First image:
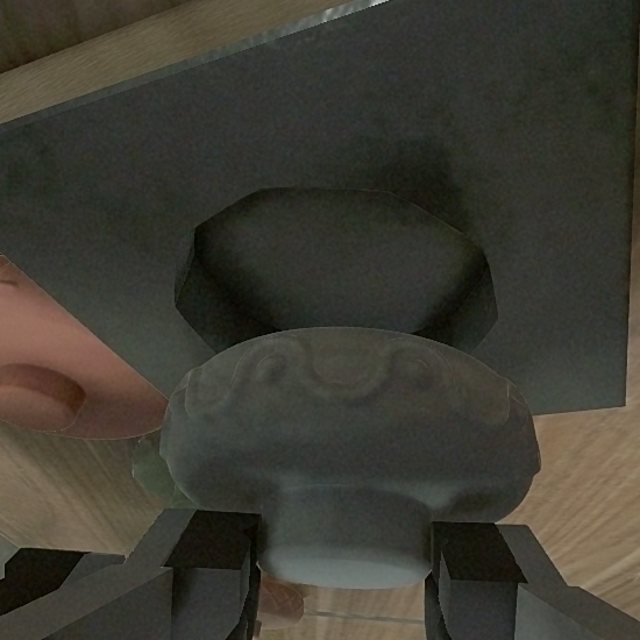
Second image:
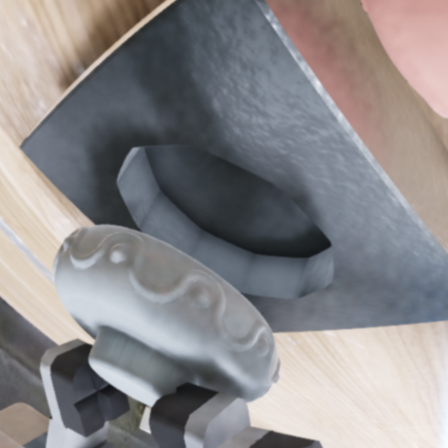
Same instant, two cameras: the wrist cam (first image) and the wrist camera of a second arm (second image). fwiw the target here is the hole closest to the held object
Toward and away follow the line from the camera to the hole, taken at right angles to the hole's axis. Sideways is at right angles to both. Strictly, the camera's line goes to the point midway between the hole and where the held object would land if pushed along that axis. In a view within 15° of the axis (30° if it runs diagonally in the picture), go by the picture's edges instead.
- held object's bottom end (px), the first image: (351, 404)
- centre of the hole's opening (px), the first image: (333, 312)
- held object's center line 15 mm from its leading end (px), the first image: (347, 491)
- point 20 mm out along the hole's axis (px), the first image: (324, 399)
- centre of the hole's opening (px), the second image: (220, 234)
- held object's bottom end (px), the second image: (176, 296)
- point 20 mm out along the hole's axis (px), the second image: (192, 299)
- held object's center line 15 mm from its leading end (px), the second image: (152, 347)
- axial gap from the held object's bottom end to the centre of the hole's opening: 20.3 mm
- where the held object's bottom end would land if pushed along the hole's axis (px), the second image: (204, 231)
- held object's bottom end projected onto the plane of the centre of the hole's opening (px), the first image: (358, 316)
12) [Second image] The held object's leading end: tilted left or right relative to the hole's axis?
right
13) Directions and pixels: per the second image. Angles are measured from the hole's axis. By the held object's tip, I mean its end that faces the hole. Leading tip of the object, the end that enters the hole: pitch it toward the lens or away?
Toward the lens
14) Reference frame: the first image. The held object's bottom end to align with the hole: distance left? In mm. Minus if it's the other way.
5.0
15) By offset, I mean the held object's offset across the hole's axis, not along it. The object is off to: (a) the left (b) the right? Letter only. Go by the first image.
b
